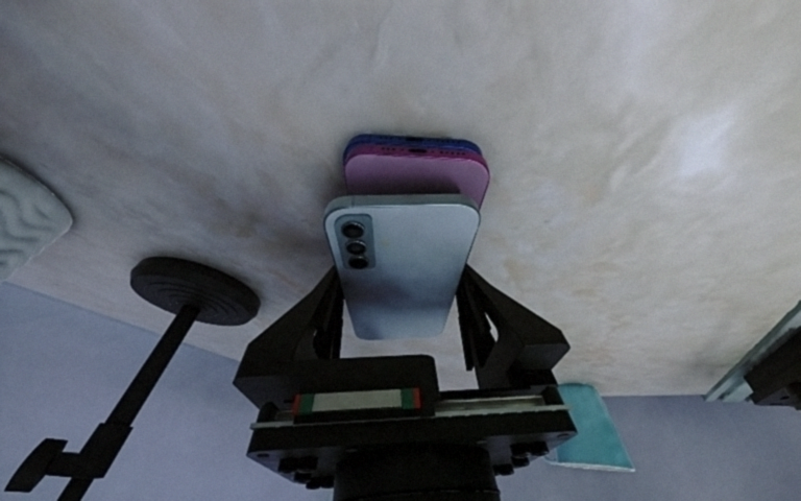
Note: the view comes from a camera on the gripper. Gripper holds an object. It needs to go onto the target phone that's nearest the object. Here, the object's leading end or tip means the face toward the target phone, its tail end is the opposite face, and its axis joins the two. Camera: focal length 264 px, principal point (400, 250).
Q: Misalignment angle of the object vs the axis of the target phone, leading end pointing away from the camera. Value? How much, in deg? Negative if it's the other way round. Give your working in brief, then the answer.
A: If it were straight, the object would be seen about 58° from end-on
It's seen about 58° from end-on
Its tail end leans 58 - 58 = 0°
Final answer: 0

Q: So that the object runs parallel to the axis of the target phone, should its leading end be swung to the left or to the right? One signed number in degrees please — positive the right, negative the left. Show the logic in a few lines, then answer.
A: Leading end at (400, 284)
10 mm back along its center line: (400, 298)
If it were straight, that would be at (398, 298)
The difference has a component of 2.1 px to the right
At about 1.6 px/mm, that's 2.1 / 1.6 = 1.3 mm
Its tail end leans asin(1.3 / 10) = 7° that way, so its leading end points to the left
Final answer: +7

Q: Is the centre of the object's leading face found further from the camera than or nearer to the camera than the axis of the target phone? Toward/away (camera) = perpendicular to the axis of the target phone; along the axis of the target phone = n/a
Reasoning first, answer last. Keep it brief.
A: Leading end at (400, 284), target phone at (409, 256)
Gap along the axis ≈ 17.4 mm
Pushed straight on, it lands at (402, 263)
Its miss has a component of 7.5 px further from the camera
Scale that way ≈ 0.89 px/mm
Offset = 7.5 / 0.89 = 8.4 mm
Final answer: Further

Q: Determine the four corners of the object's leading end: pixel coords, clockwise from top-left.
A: (319, 194), (483, 191), (439, 328), (357, 332)

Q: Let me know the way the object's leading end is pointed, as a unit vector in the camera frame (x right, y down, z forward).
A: [-0.05, -0.77, 0.64]

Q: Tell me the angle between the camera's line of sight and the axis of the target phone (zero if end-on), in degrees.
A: 52°
